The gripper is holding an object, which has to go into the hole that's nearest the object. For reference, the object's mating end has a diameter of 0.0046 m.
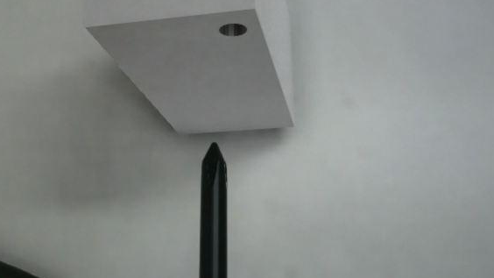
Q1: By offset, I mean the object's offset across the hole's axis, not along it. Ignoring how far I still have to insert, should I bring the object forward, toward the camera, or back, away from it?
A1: I should bring it back.

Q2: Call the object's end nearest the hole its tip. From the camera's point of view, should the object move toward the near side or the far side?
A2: Toward the far side.

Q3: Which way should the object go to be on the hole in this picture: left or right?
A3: right

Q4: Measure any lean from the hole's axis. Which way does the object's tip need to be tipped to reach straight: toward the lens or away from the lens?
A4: Toward the lens, by 5°.

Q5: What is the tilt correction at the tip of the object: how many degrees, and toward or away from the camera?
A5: 5° toward the camera

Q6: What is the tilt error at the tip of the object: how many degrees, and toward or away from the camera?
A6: 5° away from the camera
